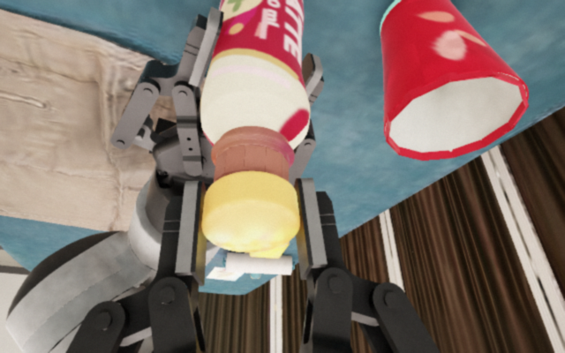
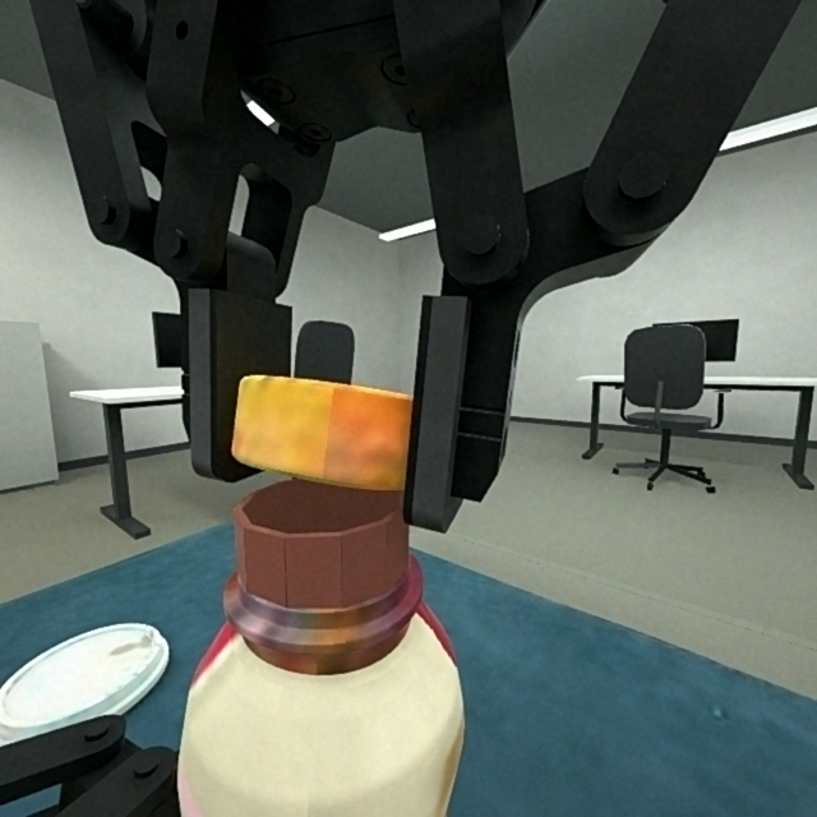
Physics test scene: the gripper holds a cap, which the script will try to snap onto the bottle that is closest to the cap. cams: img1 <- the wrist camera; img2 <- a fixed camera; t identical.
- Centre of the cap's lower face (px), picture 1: (252, 197)
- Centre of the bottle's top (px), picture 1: (250, 189)
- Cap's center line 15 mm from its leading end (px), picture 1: (252, 228)
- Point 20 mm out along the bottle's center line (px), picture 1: (247, 232)
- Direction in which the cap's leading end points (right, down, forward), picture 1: [-0.08, -0.77, 0.64]
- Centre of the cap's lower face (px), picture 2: (336, 469)
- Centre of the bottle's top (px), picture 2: (325, 498)
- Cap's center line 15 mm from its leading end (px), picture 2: (345, 395)
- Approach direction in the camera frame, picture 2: [0.01, 0.99, 0.12]
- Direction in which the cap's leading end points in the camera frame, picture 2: [-0.13, 0.99, 0.00]
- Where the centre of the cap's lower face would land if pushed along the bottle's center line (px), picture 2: (336, 493)
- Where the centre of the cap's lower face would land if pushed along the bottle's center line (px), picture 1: (252, 186)
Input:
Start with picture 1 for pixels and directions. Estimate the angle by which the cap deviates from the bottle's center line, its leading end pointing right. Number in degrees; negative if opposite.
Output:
-4.6
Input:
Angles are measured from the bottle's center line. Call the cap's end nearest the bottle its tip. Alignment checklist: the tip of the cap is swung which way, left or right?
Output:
left
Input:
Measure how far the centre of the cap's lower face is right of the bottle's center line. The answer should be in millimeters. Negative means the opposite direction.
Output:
0.8
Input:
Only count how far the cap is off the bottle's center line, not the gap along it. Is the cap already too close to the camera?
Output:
Yes
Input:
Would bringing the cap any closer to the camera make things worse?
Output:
Yes
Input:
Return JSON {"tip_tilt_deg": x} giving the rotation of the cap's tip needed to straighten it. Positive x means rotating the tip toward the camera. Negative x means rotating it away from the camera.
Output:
{"tip_tilt_deg": 9.5}
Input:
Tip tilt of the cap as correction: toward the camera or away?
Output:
As correction, the tip should be tilted 9.5° toward the camera.
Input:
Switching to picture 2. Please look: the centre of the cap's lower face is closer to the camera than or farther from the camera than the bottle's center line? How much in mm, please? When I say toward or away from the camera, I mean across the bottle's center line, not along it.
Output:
Farther, 2.0 mm
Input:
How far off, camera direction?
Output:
2.0 mm too far from the camera.
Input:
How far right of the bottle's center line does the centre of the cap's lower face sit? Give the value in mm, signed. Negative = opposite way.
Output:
2.3
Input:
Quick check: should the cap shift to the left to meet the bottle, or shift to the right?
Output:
It should shift to the left.
